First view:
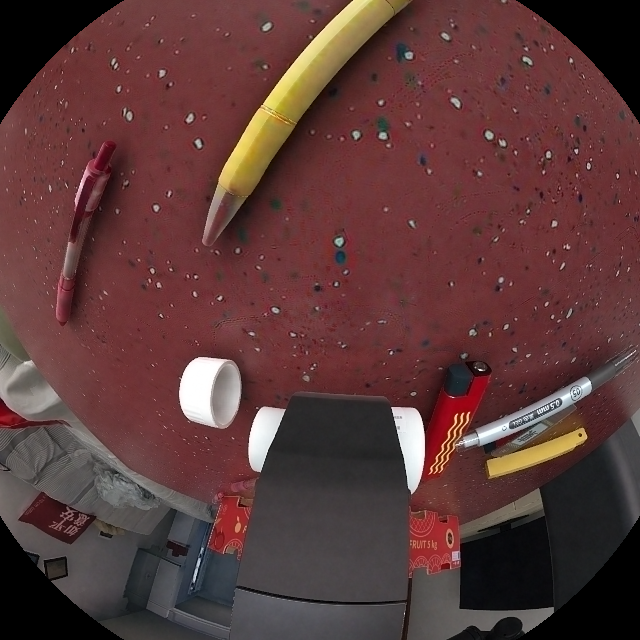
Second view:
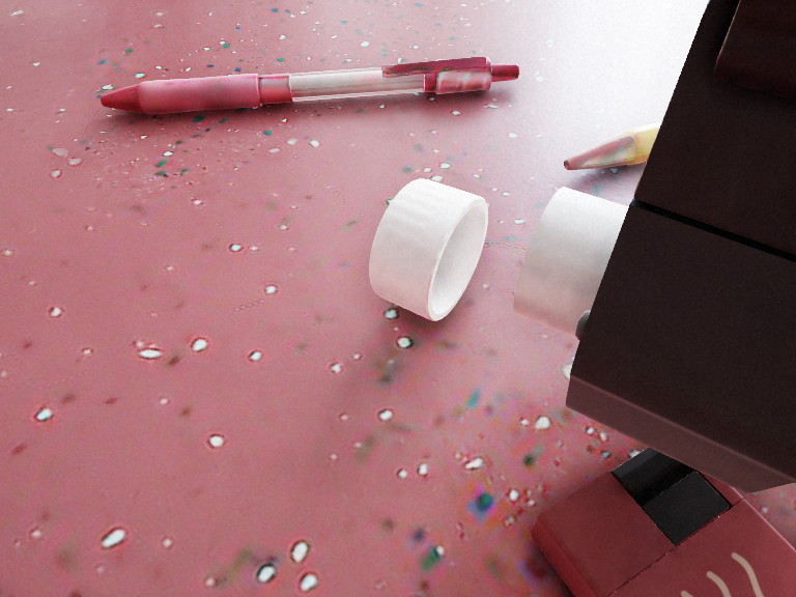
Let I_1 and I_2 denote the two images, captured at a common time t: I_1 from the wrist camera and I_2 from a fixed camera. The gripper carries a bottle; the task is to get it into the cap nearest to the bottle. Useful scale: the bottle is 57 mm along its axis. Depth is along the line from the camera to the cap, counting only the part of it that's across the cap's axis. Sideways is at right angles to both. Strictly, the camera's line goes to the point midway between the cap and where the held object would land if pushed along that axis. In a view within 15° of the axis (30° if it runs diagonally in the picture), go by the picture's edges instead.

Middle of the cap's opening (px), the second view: (459, 260)
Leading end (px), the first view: (261, 439)
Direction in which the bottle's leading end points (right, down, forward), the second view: [-0.86, -0.36, 0.36]
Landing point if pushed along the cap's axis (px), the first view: (217, 430)
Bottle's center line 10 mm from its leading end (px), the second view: (590, 269)
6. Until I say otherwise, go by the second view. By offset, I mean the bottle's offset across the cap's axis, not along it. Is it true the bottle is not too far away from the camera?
Yes
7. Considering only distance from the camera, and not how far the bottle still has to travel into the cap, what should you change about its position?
Move it farther from the camera
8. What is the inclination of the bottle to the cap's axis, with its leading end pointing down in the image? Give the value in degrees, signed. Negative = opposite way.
1
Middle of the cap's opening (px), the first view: (227, 394)
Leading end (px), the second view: (540, 251)
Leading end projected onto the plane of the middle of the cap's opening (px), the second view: (453, 219)
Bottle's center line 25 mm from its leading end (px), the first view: (326, 447)
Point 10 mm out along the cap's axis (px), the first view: (248, 398)
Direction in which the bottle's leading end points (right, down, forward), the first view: [-0.99, -0.05, 0.14]
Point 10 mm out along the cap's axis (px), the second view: (499, 276)
